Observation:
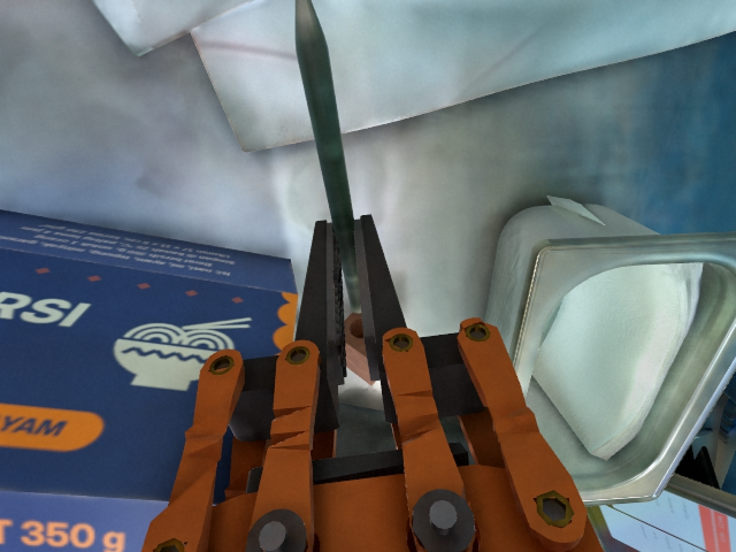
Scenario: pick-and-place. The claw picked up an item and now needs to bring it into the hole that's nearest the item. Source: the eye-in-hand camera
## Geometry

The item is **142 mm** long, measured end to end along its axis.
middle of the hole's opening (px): [361, 328]
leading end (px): [358, 307]
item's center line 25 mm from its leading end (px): [353, 277]
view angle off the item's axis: 32°
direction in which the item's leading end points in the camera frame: [0.08, 0.59, 0.81]
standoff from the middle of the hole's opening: 29.6 mm
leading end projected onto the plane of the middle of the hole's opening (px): [363, 339]
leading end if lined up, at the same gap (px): [356, 296]
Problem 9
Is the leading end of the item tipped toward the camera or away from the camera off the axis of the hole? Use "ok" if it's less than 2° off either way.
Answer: away
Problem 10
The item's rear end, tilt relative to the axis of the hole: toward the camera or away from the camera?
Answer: toward
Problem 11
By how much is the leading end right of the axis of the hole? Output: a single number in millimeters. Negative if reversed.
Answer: 0.2
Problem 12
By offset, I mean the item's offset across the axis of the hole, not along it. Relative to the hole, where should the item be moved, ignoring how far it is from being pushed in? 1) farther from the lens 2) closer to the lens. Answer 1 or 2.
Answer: 1
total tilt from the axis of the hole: 4°
